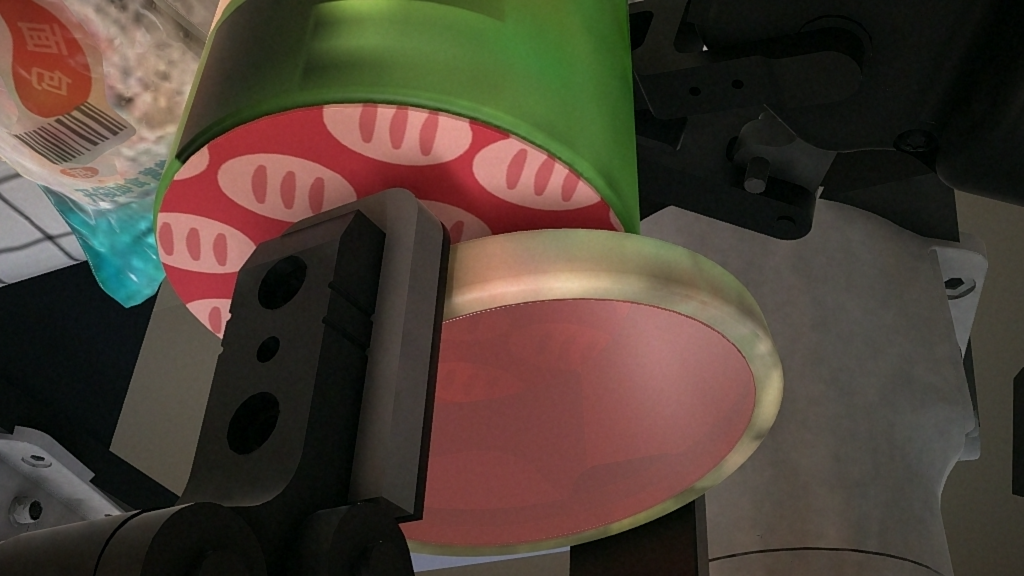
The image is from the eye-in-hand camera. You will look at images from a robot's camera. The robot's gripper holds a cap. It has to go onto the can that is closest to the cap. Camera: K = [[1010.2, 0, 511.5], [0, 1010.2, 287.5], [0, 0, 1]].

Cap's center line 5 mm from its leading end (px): [529, 425]
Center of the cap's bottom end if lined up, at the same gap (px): [390, 340]

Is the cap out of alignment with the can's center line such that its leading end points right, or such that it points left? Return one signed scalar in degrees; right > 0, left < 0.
-10

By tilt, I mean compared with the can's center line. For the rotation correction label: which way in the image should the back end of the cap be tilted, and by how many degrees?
Left, 10°

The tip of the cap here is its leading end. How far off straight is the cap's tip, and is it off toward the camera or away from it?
4°, away from the camera

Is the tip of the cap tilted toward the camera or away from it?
away

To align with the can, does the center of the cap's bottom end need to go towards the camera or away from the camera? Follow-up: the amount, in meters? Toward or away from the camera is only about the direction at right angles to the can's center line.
0.011 m towards

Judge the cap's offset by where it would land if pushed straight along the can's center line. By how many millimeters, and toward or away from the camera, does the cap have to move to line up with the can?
11 mm toward the camera.
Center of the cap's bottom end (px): [524, 395]
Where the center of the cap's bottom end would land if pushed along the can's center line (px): [526, 340]
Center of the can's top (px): [398, 283]
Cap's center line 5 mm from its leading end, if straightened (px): [523, 426]

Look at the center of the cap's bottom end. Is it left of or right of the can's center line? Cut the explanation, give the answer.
Right

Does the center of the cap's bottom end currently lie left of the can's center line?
No
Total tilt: 11°
